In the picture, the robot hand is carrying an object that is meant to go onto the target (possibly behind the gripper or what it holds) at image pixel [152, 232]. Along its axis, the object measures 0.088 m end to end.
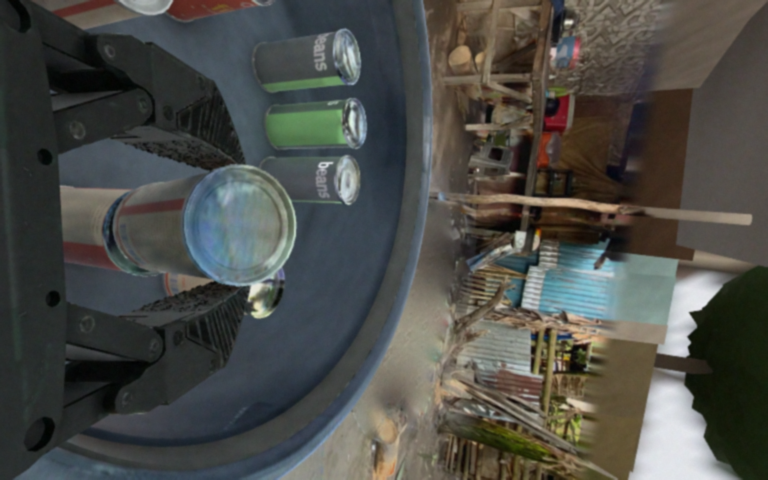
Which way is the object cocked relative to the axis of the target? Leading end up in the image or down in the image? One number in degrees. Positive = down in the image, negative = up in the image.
2
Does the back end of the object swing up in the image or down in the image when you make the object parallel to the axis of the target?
Down
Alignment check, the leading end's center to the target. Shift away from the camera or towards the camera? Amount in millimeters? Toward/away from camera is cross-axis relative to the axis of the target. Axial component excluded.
Towards, 0.2 mm
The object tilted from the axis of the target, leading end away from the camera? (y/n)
Yes
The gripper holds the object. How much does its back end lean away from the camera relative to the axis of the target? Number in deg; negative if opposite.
-18
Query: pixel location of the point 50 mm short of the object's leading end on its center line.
(205, 226)
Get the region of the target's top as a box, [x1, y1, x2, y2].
[105, 188, 190, 276]
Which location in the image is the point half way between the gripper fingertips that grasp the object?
(241, 225)
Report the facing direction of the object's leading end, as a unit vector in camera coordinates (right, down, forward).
[-0.76, -0.01, 0.65]
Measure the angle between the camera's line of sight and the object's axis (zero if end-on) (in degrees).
20°
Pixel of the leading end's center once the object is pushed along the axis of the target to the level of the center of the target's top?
(153, 226)
